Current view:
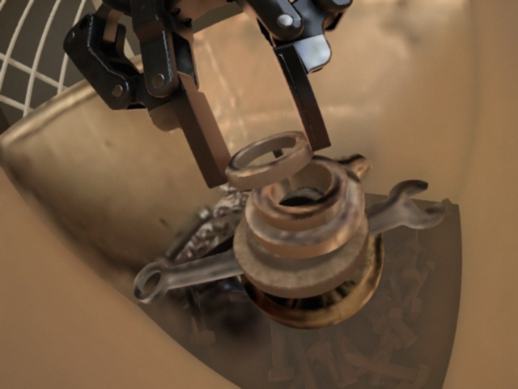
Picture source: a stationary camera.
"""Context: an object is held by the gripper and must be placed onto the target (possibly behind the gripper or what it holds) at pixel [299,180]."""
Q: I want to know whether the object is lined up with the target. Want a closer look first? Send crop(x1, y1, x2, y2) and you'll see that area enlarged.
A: crop(170, 60, 370, 260)
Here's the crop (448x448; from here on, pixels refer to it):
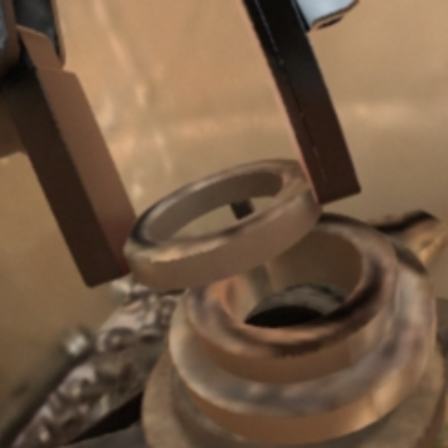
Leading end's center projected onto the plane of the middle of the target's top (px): (230, 245)
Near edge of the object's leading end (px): (233, 276)
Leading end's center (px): (225, 230)
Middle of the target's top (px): (290, 269)
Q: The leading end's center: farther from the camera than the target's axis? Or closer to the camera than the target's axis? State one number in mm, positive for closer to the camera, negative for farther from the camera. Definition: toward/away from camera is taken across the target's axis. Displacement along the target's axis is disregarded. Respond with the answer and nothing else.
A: -12.6
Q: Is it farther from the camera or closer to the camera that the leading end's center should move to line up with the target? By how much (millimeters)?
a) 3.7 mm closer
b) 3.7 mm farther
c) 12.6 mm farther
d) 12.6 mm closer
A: d
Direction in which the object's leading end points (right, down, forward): [0.38, 0.80, 0.47]
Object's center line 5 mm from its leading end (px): (214, 205)
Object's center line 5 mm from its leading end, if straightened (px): (216, 206)
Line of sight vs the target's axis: 54°
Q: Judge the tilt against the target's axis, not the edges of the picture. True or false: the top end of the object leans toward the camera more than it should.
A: False
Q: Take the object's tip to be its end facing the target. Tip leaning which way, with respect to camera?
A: Toward the camera.
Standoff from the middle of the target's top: 3.2 mm
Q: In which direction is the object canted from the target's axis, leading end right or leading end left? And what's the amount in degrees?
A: Right, 3°
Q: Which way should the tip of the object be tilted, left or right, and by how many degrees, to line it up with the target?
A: Left, 3 degrees
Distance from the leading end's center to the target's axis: 15.1 mm
